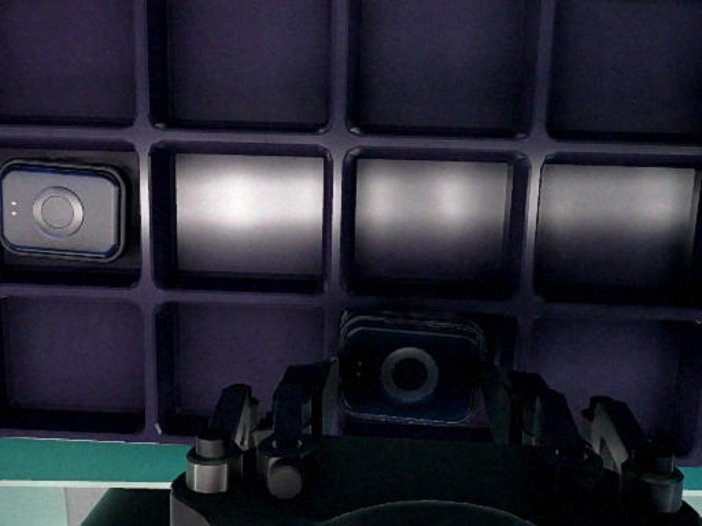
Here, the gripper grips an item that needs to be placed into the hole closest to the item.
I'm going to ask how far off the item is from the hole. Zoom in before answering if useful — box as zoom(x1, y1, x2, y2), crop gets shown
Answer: zoom(270, 146, 650, 526)
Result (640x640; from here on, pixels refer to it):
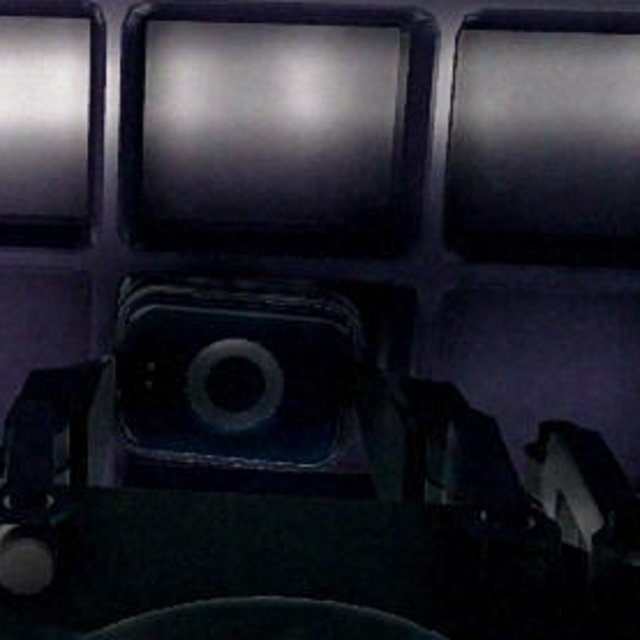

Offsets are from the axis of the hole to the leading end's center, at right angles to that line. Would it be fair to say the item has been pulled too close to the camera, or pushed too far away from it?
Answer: pulled

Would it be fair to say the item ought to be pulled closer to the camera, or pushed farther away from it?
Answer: pushed

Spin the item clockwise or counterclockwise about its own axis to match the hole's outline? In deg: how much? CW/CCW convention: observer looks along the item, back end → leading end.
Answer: Counterclockwise, 3 degrees

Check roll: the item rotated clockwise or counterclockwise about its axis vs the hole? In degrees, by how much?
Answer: Clockwise, 3 degrees

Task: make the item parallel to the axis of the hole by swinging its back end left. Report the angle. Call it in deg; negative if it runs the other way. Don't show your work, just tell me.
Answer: -1

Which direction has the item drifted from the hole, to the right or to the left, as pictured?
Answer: It has drifted to the left.

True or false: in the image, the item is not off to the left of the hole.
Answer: False

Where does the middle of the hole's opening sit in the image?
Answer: (261, 395)

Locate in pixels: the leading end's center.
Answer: (233, 365)

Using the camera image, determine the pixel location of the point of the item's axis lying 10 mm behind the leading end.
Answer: (234, 383)

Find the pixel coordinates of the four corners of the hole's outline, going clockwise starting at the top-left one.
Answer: (117, 270), (420, 281), (402, 515), (111, 503)

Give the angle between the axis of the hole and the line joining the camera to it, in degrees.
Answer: 21 degrees

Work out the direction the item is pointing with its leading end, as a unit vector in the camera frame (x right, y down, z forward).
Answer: [0.05, -0.22, 0.97]

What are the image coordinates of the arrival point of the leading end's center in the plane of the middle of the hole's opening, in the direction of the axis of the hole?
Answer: (229, 344)

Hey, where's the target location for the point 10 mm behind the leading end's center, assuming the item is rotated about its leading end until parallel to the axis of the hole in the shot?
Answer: (235, 381)
